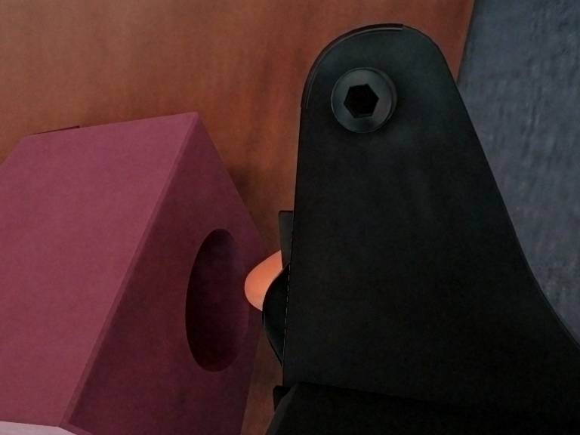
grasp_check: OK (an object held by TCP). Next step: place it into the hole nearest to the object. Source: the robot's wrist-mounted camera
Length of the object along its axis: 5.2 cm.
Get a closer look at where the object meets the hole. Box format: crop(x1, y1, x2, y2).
crop(30, 115, 350, 435)
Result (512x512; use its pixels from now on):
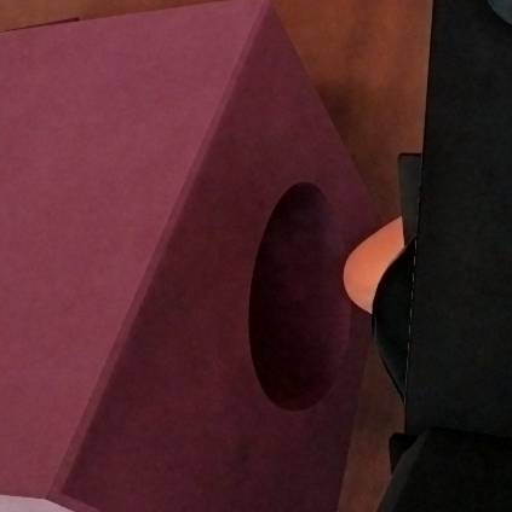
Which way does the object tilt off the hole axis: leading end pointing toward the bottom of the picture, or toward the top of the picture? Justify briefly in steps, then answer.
Leading end at (343, 278)
10 mm back along its center line: (409, 272)
If it were straight, that would be at (406, 278)
The difference has a component of 5.5 px toward the top of the picture
At about 6.75 px/mm, that's 5.5 / 6.75 = 0.8 mm
Its back end leans asin(0.8 / 10) = 5° that way, so its leading end points toward the bottom of the picture
Final answer: down
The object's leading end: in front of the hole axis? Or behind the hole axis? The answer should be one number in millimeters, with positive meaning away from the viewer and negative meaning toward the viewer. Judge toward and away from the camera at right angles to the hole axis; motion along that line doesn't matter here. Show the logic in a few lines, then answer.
Leading end at (343, 278), hole at (307, 297)
Gap along the axis ≈ 6.8 mm
Pushed straight in, it lands at (303, 279)
Its miss has a component of 5.2 px toward the viewer
Scale that way ≈ 2.83 px/mm
Offset = 5.2 / 2.83 = 1.8 mm
Final answer: -1.8
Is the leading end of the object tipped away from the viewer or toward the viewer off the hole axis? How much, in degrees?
15° toward
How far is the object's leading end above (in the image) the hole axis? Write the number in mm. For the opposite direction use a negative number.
2.8
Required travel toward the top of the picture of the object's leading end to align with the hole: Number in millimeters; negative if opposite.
-2.8
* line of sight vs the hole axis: 64°
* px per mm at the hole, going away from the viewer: 2.8
